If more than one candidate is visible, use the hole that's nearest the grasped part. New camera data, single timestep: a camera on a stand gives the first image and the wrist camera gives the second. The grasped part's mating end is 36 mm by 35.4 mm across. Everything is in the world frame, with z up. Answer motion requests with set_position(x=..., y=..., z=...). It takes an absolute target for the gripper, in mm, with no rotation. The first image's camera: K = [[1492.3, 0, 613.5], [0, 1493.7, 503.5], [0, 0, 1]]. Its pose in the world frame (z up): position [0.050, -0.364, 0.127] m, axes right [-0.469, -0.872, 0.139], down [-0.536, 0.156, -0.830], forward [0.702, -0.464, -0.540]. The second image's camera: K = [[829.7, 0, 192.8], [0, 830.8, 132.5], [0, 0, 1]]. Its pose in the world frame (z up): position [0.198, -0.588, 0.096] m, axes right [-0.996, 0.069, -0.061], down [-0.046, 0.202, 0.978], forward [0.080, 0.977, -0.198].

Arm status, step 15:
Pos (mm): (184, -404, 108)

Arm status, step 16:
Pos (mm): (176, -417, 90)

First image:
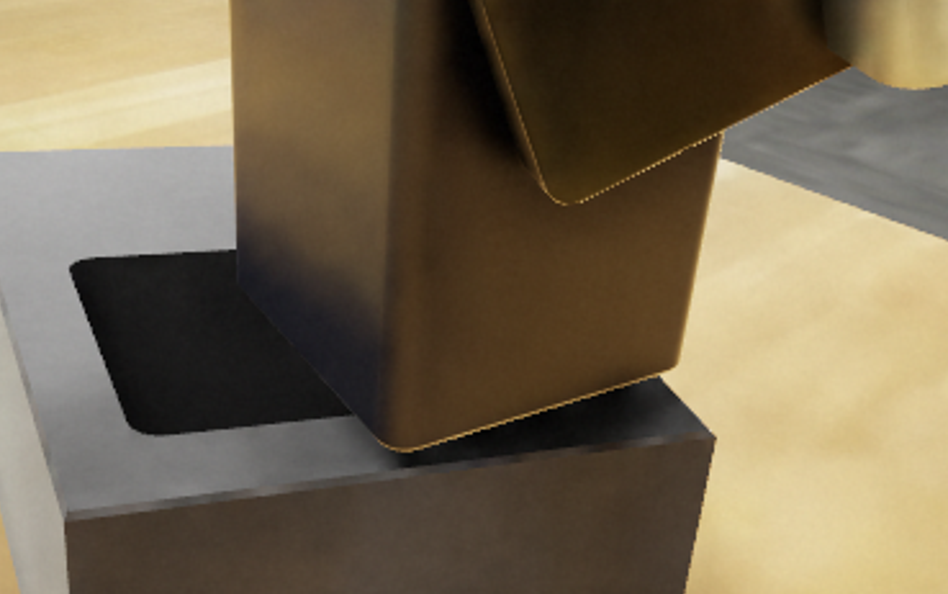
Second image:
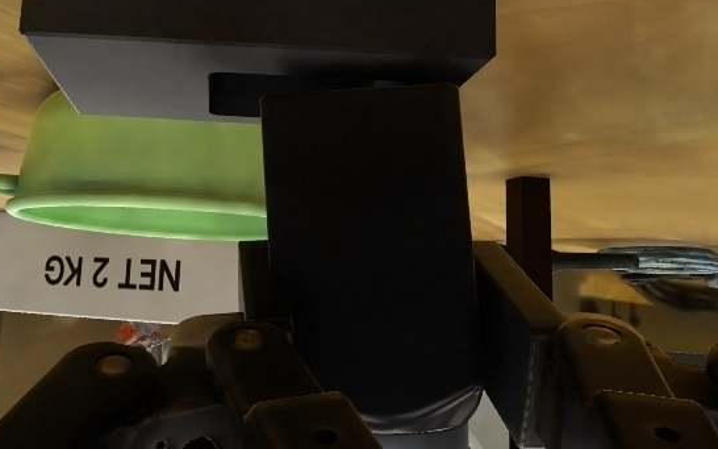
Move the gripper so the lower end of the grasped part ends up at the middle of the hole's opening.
set_position(x=187, y=-402, z=86)
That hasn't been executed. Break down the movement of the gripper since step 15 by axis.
(-8, -13, -18)
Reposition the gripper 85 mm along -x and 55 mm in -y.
set_position(x=91, y=-472, z=90)
